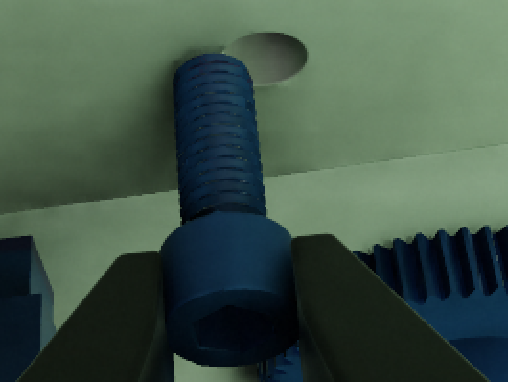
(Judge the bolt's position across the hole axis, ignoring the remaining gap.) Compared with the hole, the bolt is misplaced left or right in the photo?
Left
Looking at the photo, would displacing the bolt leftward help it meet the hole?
No
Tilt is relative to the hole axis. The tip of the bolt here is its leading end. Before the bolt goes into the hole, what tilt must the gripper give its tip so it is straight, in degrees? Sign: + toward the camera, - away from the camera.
+4.7°
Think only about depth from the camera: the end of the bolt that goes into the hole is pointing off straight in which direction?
Away from the camera
